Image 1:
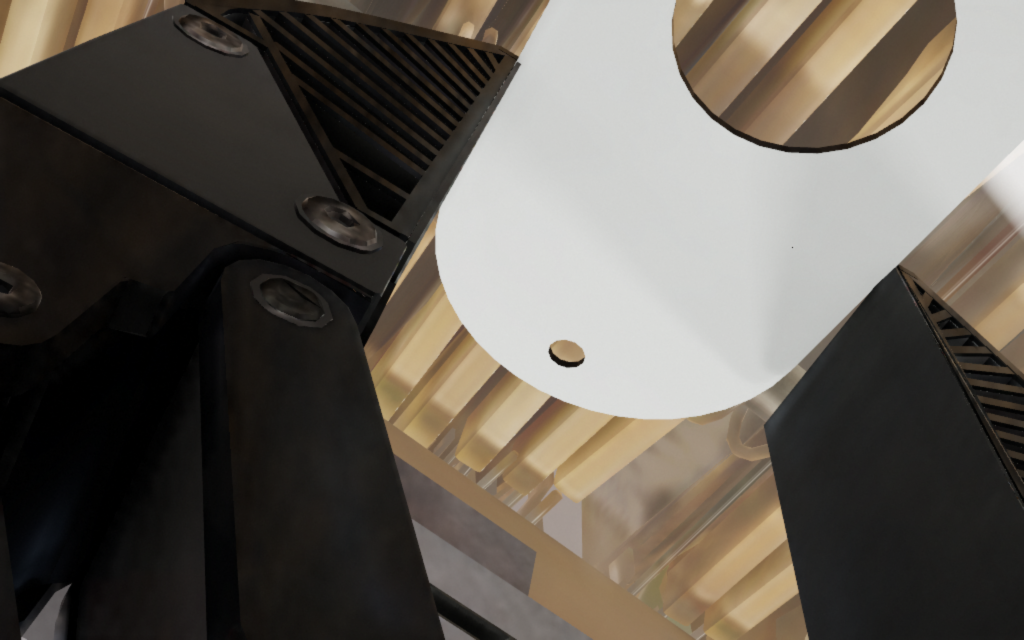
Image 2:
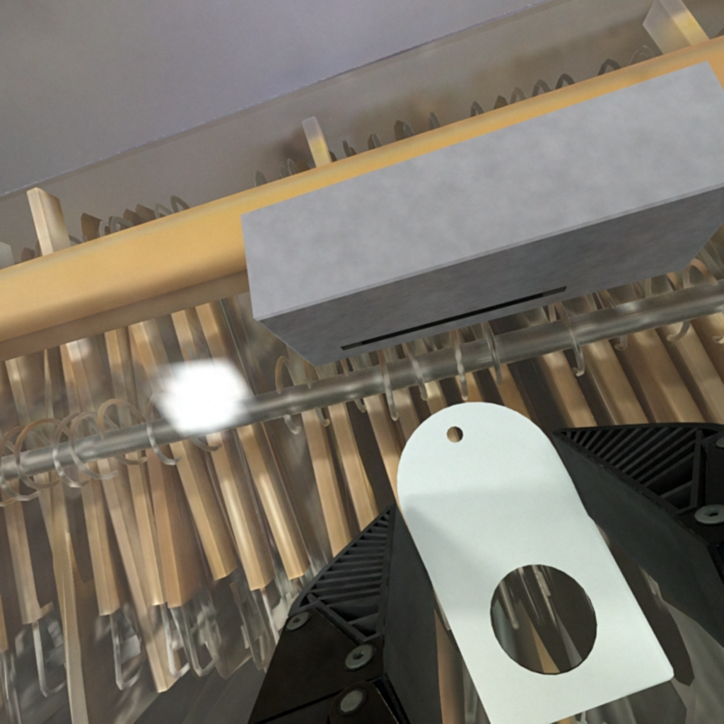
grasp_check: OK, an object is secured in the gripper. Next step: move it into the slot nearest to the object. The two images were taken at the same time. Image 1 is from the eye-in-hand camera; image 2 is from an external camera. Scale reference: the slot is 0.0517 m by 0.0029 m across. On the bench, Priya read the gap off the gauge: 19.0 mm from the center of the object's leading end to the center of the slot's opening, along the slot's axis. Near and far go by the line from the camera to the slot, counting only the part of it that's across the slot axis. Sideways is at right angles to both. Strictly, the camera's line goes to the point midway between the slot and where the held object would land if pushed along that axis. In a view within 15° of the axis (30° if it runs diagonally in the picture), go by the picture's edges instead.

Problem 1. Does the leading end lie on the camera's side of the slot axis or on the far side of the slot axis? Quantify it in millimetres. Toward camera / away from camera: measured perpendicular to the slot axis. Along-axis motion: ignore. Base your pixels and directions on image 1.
Far side, 27.7 mm

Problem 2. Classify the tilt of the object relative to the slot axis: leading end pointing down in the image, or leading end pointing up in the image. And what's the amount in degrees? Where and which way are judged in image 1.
Down, 11.5°

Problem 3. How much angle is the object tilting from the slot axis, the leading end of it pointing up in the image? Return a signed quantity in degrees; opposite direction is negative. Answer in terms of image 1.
-11.5

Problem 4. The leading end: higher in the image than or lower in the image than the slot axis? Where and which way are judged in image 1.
Higher

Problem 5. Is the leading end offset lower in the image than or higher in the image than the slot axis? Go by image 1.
Higher

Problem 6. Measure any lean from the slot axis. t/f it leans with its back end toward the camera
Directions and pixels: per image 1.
true

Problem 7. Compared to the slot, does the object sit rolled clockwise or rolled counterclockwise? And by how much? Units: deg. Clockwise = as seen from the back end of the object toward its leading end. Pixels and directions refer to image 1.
Counterclockwise, 0.1°
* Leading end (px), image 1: [540, 387]
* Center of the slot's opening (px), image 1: [358, 549]
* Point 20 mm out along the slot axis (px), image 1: [434, 496]
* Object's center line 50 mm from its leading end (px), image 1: [731, 135]
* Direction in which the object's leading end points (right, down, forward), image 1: [-0.41, 0.60, 0.68]
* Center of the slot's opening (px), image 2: [449, 319]
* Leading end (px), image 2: [443, 409]
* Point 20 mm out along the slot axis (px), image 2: [467, 387]
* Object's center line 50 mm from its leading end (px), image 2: [517, 565]
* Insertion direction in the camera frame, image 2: [-0.19, -0.93, 0.32]
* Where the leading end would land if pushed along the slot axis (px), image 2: [429, 354]
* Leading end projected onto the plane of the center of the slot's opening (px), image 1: [468, 439]

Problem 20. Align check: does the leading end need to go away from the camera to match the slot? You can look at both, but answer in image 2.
No

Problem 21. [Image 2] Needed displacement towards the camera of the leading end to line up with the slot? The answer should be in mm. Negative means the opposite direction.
26.6
